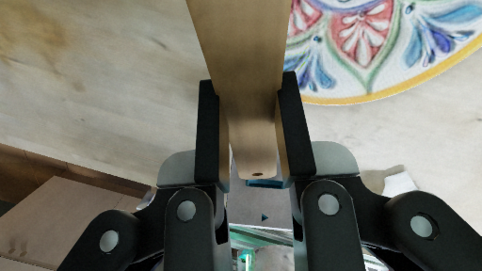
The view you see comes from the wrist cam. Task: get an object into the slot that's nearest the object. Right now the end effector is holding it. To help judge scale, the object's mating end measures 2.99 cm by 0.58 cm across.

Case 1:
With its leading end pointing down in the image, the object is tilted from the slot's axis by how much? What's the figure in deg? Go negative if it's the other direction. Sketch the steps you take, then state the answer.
Leading end at (257,175)
50 mm back along its center line: (255,153)
If it were straight, that would be at (257,153)
The difference has a component of 0.6 px up in the image
At about 1.5 px/mm, that's 0.6 / 1.5 = 0.4 mm
Its tail end leans asin(0.4 / 50) = 0° that way
So: 0

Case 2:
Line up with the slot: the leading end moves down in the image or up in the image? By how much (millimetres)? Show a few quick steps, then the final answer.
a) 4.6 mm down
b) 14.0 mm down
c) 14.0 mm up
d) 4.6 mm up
Leading end at (257,175), slot at (265,183)
Gap along the axis ≈ 8.4 mm
Pushed straight in, it lands at (257,178)
Its miss has a component of 5.3 px up in the image
Scale that way ≈ 1.14 px/mm
Offset = 5.3 / 1.14 = 4.6 mm
So: a

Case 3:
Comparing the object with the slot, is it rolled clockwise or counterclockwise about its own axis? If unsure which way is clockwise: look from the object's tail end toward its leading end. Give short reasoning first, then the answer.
Across its leading end, its midline runs from (243,176) to (271,174)
Matched to the slot, that would run from (244,174) to (271,176)
So it's rolled about 8° counterclockwise
So: counterclockwise

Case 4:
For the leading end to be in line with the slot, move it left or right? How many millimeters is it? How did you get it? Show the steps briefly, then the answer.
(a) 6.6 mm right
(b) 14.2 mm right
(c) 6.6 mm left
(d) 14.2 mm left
Leading end at (257,175), slot at (265,183)
Gap along the axis ≈ 8.4 mm
Pushed straight in, it lands at (257,178)
Its miss has a component of 7.6 px left
Scale that way ≈ 1.15 px/mm
Offset = 7.6 / 1.15 = 6.6 mm
So: a

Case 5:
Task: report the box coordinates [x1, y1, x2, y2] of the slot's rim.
[247, 179, 283, 188]

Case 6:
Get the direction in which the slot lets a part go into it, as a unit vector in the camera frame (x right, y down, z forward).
[0.07, 0.46, 0.89]

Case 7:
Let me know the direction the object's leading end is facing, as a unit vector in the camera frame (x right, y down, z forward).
[0.09, 0.46, 0.88]

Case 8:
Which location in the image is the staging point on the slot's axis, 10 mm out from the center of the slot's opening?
(265,180)

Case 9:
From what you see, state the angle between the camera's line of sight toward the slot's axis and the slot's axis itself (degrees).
14
